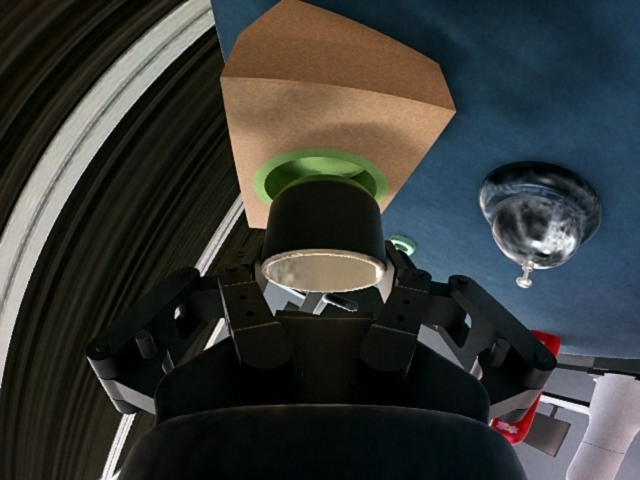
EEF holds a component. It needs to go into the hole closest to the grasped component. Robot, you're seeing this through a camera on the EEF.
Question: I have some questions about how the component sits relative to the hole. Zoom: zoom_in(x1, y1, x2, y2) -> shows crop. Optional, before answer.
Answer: zoom_in(190, 90, 420, 320)
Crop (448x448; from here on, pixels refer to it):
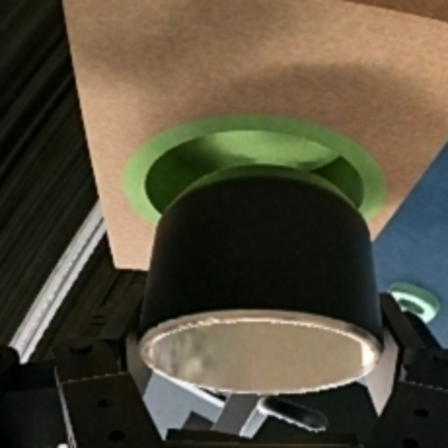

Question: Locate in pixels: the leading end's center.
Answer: (263, 216)

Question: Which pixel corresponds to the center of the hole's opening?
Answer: (254, 196)

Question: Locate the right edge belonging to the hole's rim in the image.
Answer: (362, 201)

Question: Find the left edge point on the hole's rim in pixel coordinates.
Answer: (145, 193)

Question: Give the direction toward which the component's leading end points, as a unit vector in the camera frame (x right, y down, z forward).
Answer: [0.03, -0.90, 0.43]

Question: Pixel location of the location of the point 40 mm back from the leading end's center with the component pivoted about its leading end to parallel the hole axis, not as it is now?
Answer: (258, 360)

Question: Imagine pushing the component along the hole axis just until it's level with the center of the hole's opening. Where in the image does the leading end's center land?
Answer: (264, 195)

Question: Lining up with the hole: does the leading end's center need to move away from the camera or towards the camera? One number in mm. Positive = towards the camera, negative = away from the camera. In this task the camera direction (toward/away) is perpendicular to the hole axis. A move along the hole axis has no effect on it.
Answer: -0.6

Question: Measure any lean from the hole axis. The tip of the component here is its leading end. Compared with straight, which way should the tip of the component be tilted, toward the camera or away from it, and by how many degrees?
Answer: Toward the camera, 5°

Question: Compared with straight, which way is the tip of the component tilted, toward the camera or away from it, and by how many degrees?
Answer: Away from the camera, 5°
